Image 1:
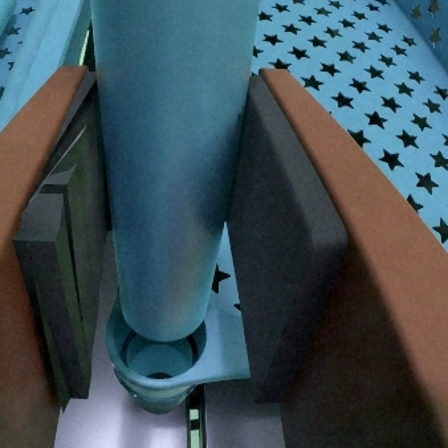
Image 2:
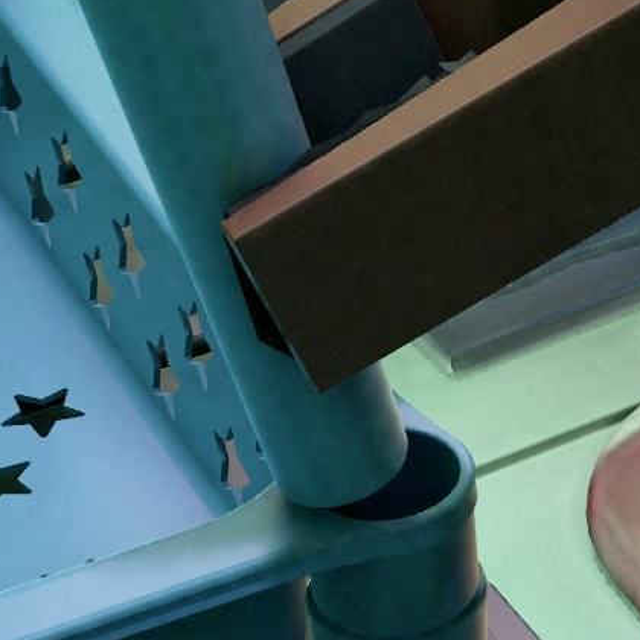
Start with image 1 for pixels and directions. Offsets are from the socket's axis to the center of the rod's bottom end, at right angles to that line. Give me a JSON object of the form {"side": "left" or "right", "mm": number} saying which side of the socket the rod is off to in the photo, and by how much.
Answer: {"side": "right", "mm": 0.7}

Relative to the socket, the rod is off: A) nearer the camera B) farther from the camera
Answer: B

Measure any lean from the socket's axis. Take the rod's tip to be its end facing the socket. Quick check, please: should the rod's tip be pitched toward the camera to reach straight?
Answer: No
